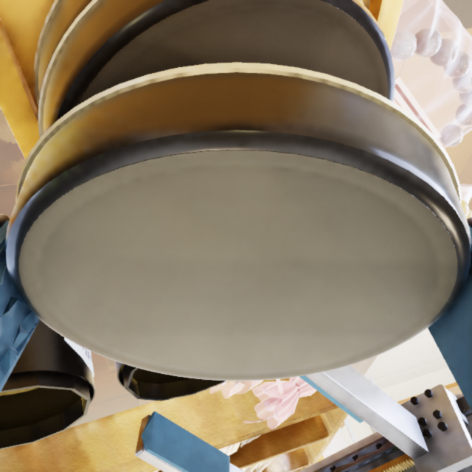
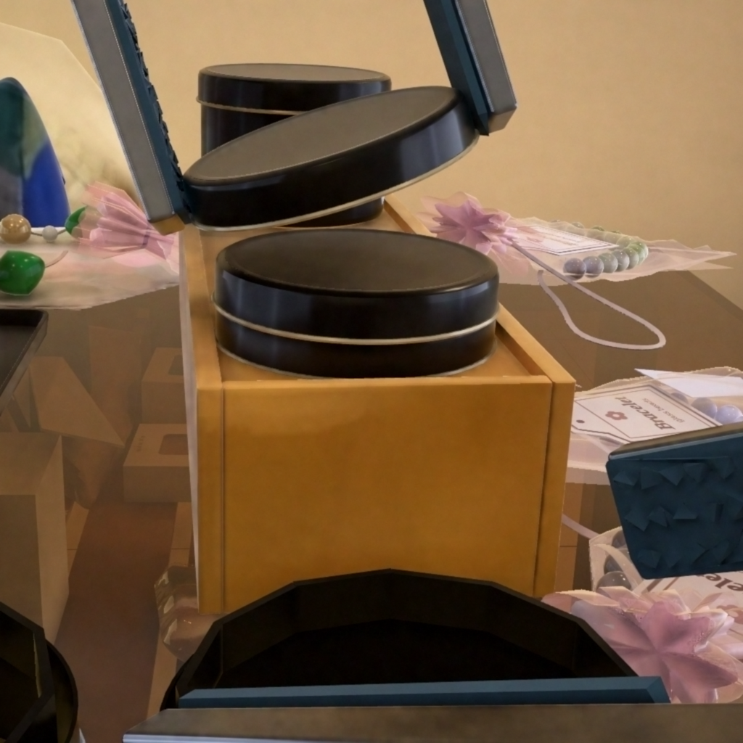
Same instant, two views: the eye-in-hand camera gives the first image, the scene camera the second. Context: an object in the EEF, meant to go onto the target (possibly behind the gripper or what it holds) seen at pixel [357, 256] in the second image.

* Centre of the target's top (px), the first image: [236, 160]
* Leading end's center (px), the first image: [237, 247]
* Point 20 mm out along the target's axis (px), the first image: [275, 241]
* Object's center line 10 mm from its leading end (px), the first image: [237, 301]
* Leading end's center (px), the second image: [334, 175]
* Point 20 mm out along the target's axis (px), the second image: [360, 170]
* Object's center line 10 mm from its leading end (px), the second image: [321, 132]
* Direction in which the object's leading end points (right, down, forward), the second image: [0.28, 0.89, 0.37]
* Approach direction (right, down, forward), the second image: [-0.04, 0.94, 0.33]
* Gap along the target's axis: 18.8 mm
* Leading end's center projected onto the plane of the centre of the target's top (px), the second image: [331, 257]
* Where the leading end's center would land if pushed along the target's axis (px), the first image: [205, 170]
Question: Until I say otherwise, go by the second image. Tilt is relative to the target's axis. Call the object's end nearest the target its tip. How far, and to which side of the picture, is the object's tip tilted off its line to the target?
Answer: 18° to the right
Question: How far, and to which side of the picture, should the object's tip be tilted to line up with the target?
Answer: 18° to the left
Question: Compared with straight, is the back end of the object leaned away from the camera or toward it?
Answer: Toward the camera
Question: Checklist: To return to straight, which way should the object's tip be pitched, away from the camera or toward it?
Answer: The tip should be pitched 3° toward the camera.
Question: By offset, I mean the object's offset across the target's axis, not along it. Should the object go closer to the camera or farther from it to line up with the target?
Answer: Farther
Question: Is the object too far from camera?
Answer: No
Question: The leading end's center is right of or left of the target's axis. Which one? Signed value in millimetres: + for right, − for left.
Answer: -5.9
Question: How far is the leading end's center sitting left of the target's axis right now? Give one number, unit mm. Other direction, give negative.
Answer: 5.9
